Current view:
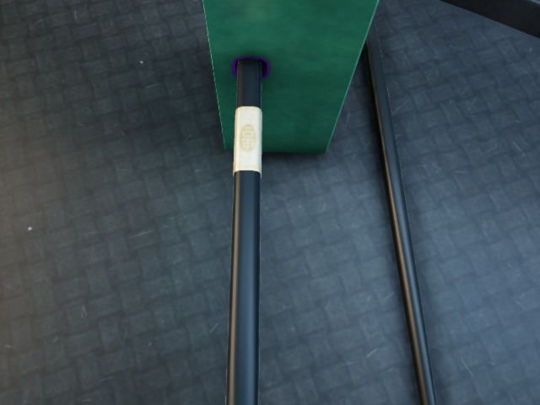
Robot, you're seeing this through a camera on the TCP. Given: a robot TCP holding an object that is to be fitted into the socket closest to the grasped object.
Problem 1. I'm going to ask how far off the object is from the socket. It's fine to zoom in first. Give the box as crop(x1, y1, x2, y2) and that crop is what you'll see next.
crop(200, 30, 310, 140)
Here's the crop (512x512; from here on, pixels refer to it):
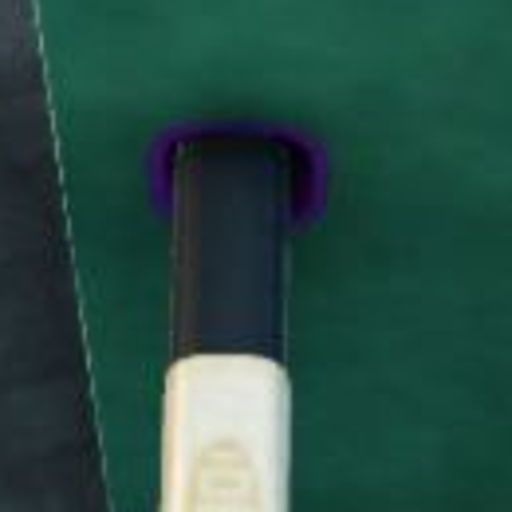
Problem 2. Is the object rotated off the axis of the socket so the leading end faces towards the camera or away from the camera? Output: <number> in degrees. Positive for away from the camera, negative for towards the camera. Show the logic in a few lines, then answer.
Leading end at (232, 159)
10 mm back along its center line: (229, 289)
If it were straight, that would be at (228, 294)
The difference has a component of 4.9 px towards the camera
At about 8.79 px/mm, that's 4.9 / 8.79 = 0.6 mm
Its rear end leans asin(0.6 / 10) = 3° that way, so its leading end points away from the camera
=> +3
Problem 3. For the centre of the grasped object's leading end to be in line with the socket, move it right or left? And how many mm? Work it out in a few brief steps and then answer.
Leading end at (232, 159), socket at (238, 179)
Gap along the axis ≈ 0.8 mm
Pushed straight in, it lands at (233, 148)
Its miss has a component of 6.4 px left
Scale that way ≈ 15.36 px/mm
Offset = 6.4 / 15.36 = 0.4 mm
=> Right, 0.4 mm
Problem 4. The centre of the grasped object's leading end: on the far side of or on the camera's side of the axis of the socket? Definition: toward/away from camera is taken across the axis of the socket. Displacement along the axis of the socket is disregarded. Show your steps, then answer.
Leading end at (232, 159), socket at (238, 179)
Gap along the axis ≈ 0.8 mm
Pushed straight in, it lands at (233, 148)
Its miss has a component of 30.4 px towards the camera
Scale that way ≈ 9.34 px/mm
Offset = 30.4 / 9.34 = 3.3 mm
=> Camera's side
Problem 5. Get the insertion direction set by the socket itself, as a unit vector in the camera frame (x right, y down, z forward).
[0.01, -0.95, 0.32]
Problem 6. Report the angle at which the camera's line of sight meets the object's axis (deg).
51°
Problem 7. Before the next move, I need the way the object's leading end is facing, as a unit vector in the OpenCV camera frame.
[0.00, -0.93, 0.37]
